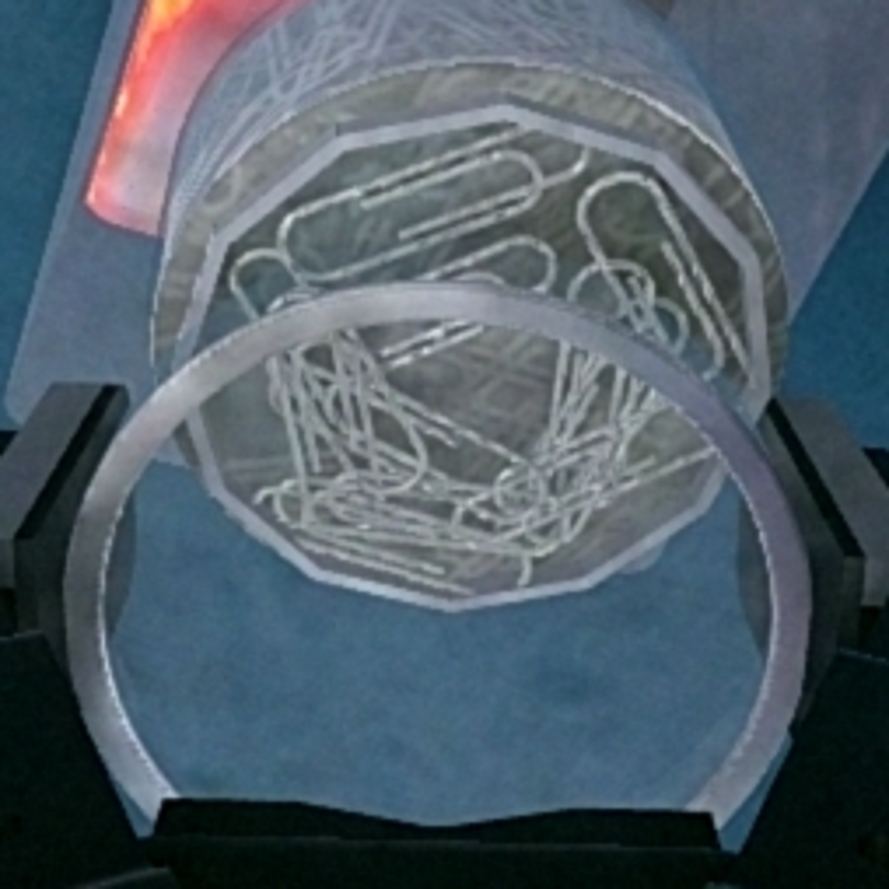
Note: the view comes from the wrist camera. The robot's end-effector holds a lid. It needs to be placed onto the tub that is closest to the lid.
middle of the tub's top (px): (475, 383)
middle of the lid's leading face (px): (436, 564)
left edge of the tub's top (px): (175, 414)
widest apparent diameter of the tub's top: 596 px
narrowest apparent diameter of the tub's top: 493 px
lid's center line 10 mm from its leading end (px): (435, 624)
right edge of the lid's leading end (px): (782, 535)
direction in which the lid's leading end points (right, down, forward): [0.02, -0.33, 0.95]
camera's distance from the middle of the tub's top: 14.3 cm
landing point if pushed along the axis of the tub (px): (430, 493)
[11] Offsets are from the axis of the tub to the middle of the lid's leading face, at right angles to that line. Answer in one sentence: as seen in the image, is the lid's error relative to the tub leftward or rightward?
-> Its error is leftward.
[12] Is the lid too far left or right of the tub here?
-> left
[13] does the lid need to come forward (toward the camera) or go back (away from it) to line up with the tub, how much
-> forward, 12 mm
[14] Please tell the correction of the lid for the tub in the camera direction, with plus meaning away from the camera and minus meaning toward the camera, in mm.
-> -12 mm
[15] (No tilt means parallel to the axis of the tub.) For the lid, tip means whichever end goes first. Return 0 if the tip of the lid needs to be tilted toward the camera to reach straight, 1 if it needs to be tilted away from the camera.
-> 0
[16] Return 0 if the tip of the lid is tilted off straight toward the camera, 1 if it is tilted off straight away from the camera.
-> 1
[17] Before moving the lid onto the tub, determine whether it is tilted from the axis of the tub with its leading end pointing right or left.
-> right
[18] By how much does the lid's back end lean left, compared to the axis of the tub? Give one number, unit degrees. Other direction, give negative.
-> 2
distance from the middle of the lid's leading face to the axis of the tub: 13 mm
